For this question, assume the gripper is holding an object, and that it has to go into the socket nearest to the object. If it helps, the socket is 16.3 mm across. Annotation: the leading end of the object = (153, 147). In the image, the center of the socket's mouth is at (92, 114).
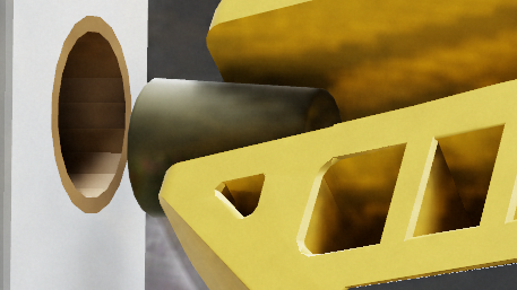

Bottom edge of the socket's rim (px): (91, 198)
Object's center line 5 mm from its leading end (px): (199, 148)
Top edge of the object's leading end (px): (154, 77)
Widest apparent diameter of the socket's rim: 166 px
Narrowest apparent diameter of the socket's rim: 68 px
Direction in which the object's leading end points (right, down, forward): [-0.91, -0.02, 0.42]
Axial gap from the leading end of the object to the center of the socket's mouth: 4.2 mm
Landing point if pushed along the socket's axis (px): (114, 147)
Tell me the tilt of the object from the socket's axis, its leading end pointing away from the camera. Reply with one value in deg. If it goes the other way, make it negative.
+0.6
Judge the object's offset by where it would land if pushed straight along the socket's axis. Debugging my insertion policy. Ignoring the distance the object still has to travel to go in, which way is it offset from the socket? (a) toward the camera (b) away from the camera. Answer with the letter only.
b
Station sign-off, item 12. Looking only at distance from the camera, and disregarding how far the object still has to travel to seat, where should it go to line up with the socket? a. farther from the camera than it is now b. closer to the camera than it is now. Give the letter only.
b
